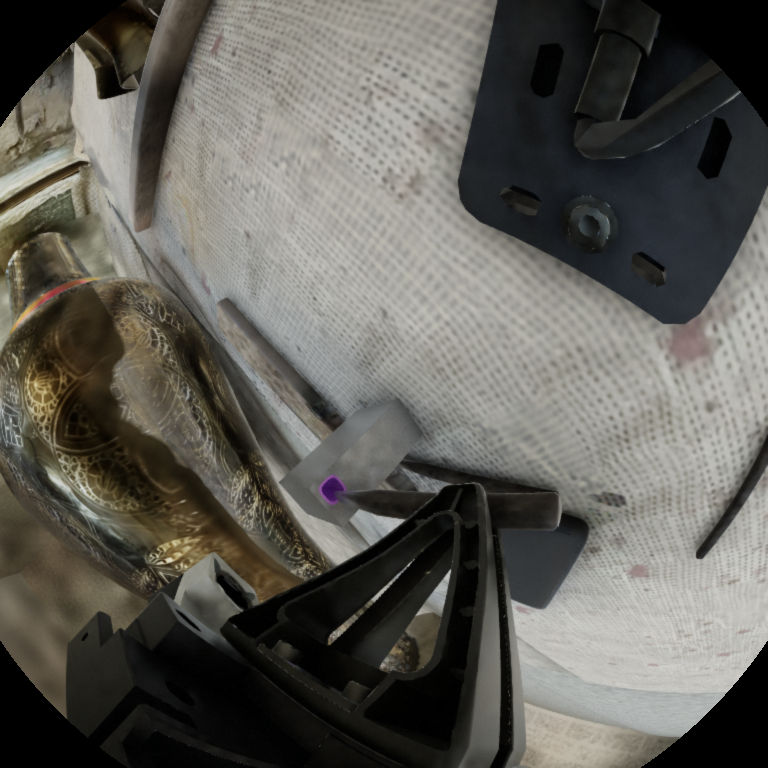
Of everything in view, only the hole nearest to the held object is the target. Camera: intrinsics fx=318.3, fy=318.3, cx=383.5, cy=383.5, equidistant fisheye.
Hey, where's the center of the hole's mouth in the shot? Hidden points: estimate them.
(332, 489)
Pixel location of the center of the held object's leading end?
(338, 497)
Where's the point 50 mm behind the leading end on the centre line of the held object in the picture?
(427, 507)
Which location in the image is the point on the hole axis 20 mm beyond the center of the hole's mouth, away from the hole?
(354, 493)
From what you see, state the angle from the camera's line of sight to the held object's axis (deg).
37 deg
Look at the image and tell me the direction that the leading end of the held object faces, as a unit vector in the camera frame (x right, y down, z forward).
[-0.70, 0.18, 0.69]
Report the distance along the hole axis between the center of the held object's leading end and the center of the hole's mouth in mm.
2.7 mm
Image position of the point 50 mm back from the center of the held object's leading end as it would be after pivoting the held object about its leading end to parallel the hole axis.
(410, 509)
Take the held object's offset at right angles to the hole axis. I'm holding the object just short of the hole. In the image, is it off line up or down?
down
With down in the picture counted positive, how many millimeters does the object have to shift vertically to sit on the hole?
-2.8 mm
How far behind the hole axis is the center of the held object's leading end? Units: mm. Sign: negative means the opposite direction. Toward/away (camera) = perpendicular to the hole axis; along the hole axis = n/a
2.1
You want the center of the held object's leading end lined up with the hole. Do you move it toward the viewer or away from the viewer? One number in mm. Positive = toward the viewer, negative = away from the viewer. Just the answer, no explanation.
2.1
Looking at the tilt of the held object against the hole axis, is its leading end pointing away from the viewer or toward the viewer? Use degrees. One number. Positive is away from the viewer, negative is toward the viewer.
-9
